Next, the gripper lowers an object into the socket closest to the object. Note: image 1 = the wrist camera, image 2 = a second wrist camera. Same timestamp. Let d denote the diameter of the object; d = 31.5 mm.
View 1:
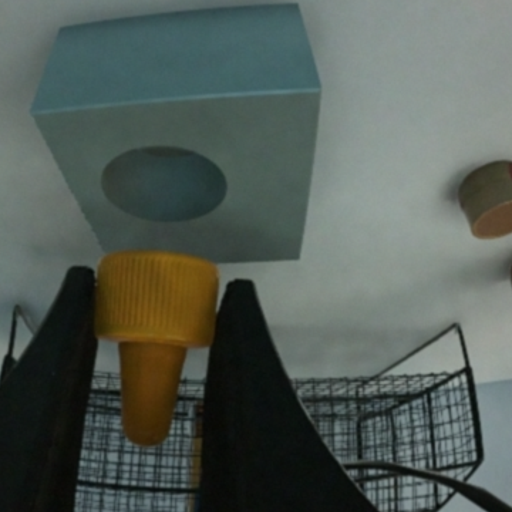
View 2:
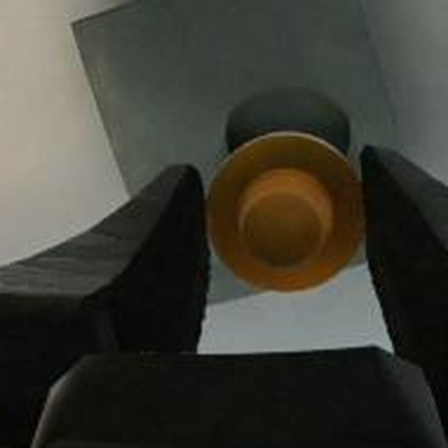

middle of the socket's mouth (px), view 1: (163, 188)
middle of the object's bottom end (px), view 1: (159, 266)
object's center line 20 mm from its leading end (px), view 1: (152, 343)
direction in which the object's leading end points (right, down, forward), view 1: [0.07, -0.92, 0.37]
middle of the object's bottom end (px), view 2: (287, 205)
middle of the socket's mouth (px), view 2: (287, 158)
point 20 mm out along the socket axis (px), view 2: (287, 180)
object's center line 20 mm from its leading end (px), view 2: (285, 215)
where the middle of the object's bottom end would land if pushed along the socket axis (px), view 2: (288, 171)
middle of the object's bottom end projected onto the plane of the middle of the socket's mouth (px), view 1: (165, 181)
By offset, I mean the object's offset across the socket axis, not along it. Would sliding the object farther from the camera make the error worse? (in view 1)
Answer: No
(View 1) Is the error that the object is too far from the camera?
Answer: No
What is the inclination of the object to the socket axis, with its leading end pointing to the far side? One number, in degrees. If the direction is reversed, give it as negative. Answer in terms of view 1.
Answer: -13
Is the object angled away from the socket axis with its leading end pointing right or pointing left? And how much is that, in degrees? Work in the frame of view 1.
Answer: 0 degrees
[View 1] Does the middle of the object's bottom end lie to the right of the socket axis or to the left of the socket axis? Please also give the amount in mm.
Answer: 0 mm
